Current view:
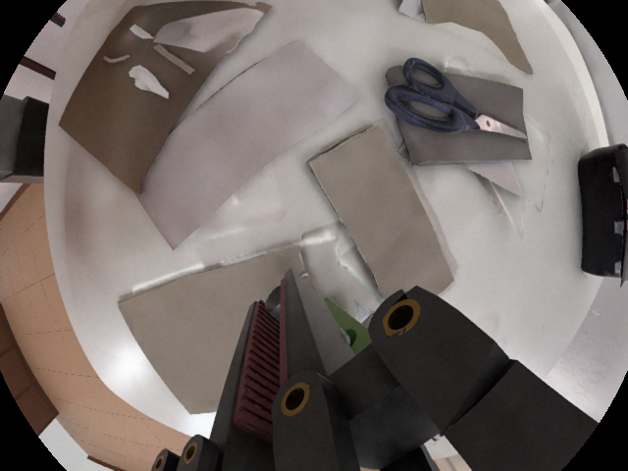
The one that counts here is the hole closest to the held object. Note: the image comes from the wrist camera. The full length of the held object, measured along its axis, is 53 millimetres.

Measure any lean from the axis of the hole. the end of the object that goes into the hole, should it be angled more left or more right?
left
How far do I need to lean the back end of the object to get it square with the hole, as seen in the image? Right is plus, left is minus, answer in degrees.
8°
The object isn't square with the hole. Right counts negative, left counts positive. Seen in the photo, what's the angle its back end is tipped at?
8°
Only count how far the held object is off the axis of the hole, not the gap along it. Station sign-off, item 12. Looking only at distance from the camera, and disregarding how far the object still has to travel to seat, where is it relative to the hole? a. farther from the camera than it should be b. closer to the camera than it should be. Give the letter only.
b
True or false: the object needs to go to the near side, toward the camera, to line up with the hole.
False
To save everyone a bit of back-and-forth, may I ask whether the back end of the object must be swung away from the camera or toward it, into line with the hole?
Away
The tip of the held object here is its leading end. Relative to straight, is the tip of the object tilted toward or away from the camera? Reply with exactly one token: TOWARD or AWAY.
AWAY
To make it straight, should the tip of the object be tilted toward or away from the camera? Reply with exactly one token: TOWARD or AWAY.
TOWARD
